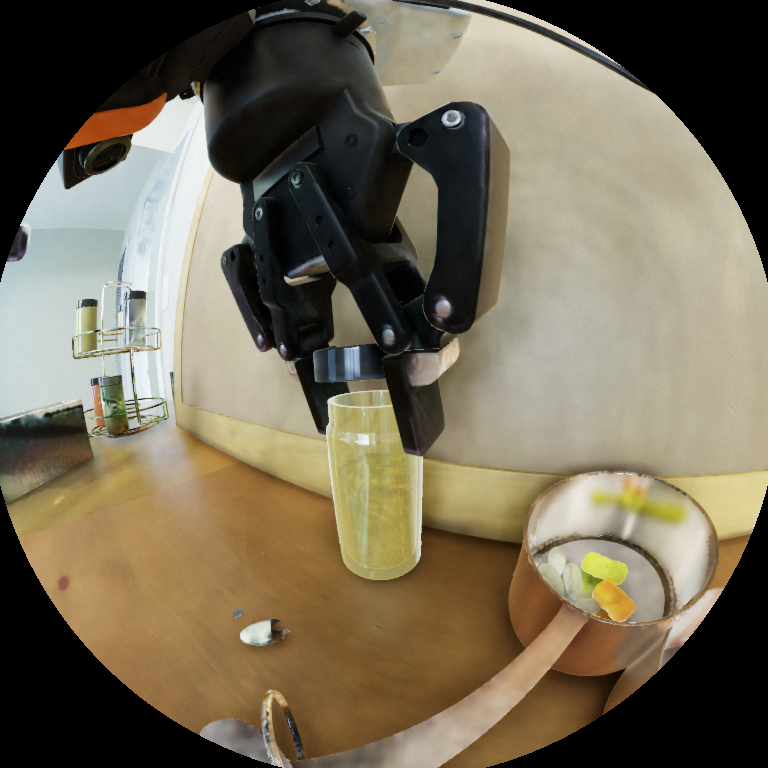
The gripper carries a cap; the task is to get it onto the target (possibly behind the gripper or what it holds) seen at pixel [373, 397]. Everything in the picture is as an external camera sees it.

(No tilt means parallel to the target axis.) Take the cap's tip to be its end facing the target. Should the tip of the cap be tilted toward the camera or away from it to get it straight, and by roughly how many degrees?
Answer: Away from the camera, 3°
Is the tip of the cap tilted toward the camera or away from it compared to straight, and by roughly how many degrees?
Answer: Toward the camera, 3°
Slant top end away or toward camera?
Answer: toward
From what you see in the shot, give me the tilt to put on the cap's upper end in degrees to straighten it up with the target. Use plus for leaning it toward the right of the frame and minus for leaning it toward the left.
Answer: 2°
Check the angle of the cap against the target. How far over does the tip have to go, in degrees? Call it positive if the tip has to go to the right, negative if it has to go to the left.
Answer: -2°
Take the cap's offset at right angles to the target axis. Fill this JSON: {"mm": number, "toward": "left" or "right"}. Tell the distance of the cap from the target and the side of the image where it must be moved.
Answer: {"mm": 1, "toward": "right"}
